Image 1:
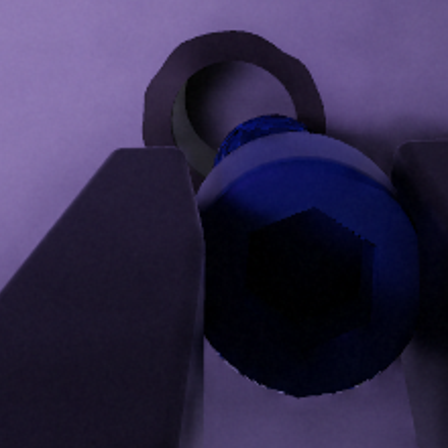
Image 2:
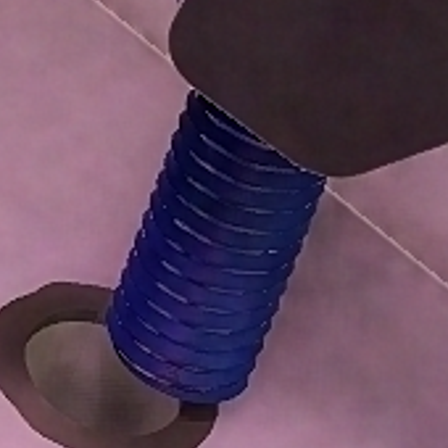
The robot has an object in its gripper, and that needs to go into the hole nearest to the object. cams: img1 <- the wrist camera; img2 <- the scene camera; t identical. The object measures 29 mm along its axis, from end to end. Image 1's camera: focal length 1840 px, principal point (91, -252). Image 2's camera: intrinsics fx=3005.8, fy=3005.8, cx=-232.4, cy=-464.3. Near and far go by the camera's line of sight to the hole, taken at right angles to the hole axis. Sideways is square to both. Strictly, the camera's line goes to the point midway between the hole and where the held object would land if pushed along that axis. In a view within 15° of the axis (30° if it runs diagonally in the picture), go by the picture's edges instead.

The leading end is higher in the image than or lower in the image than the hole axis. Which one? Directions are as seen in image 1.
Lower

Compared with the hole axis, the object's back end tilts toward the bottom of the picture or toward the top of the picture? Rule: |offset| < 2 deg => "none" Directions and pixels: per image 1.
none

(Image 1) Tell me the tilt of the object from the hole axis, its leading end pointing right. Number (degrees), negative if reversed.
-6

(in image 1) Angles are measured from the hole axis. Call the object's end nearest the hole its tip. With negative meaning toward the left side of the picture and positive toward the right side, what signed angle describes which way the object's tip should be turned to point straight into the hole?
+6°

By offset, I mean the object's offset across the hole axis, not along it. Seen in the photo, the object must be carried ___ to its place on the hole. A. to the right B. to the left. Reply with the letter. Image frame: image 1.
B

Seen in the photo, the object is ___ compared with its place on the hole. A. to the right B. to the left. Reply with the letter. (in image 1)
A
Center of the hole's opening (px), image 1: (233, 124)
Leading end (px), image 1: (272, 173)
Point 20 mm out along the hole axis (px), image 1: (207, 187)
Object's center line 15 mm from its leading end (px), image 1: (285, 222)
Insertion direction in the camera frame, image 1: [0.15, 0.02, 0.99]
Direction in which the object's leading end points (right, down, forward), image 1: [0.05, 0.03, 1.00]
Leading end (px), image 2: (175, 352)
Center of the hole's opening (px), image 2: (104, 371)
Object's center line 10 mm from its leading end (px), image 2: (232, 205)
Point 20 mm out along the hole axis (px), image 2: (216, 94)
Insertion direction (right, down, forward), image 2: [-0.22, 0.83, 0.50]
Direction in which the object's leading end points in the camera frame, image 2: [-0.24, 0.88, 0.40]
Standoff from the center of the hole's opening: 0.8 mm
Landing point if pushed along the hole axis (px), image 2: (171, 362)
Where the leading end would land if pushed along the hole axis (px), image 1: (273, 170)

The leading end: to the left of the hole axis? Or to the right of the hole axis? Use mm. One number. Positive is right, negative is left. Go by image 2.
3.1

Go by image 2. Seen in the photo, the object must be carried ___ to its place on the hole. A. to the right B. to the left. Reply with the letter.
B
